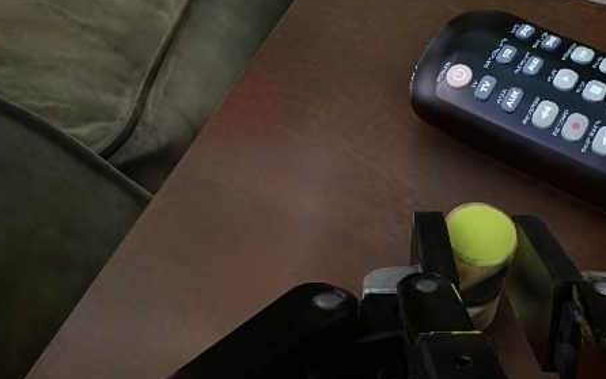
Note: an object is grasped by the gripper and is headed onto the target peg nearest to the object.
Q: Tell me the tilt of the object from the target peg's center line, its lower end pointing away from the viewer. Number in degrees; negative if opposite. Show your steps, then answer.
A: If it were straight, the object would be seen about 27° from end-on
It's seen about 31° from end-on
Its rear end leans 31 - 27 = 4° away from the viewer, so its lower end points toward the viewer
So: -4

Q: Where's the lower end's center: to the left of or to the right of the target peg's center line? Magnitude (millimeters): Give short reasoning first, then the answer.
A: Lower end at (468, 271), target peg at (469, 276)
Gap along the axis ≈ 1.7 mm
Pushed straight on, it lands at (467, 274)
Its miss has a component of 1.3 px to the left
Scale that way ≈ 3.82 px/mm
Offset = 1.3 / 3.82 = 0.3 mm
So: left, 0.3 mm

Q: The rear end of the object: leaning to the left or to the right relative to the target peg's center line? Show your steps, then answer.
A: Lower end at (468, 271)
10 mm back along its center line: (474, 251)
If it were straight, that would be at (471, 253)
The difference has a component of 3.1 px to the right
At about 4.02 px/mm, that's 3.1 / 4.02 = 0.8 mm
Its rear end leans asin(0.8 / 10) = 5° that way, so its lower end points to the left
So: right

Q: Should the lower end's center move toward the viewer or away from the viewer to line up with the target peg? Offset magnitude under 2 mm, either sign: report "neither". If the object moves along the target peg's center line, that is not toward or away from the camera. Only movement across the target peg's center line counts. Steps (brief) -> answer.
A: Lower end at (468, 271), target peg at (469, 276)
Gap along the axis ≈ 1.7 mm
Pushed straight on, it lands at (467, 274)
Its miss has a component of 1.6 px away from the viewer
Scale that way ≈ 3.42 px/mm
Offset = 1.6 / 3.42 = 0.5 mm
So: neither

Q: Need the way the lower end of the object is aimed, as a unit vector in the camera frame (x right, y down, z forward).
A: [-0.07, 0.61, 0.79]

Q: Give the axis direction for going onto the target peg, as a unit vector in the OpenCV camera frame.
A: [0.01, 0.57, 0.82]
